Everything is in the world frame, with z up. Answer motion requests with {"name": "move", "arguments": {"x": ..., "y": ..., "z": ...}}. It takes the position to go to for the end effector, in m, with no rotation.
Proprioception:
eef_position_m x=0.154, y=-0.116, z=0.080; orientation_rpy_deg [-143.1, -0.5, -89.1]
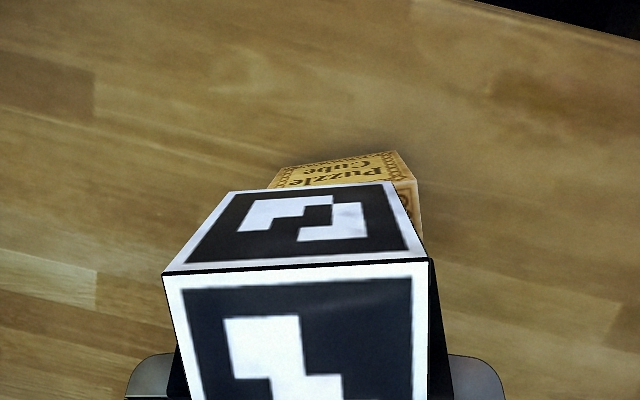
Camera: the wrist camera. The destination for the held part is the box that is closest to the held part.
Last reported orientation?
[-143.1, -0.5, -89.1]
